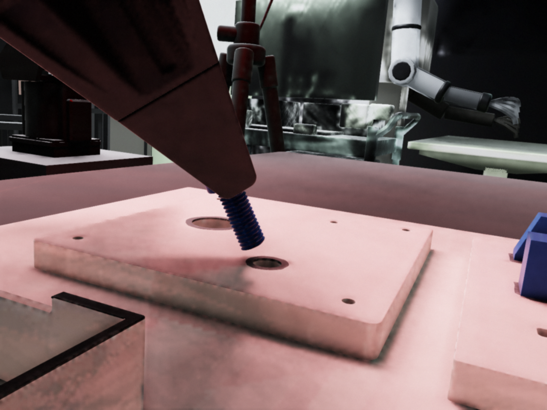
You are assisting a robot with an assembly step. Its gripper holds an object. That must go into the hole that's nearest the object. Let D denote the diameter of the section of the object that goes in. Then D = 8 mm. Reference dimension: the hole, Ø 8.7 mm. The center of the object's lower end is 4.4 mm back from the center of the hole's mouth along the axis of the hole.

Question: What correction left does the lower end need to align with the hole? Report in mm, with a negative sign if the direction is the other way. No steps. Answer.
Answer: -4.6
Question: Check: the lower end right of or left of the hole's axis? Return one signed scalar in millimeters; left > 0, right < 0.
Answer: +4.6
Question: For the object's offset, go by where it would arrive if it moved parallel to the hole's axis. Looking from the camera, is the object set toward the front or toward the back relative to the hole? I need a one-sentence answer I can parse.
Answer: It is set toward the back.
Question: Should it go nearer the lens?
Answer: Yes
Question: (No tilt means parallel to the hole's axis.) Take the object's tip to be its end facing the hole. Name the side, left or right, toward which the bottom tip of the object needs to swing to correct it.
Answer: left
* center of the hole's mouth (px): (266, 262)
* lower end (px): (253, 244)
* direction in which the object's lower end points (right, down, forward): [0.36, 0.89, 0.26]
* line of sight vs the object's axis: 71.7°
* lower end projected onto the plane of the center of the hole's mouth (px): (252, 257)
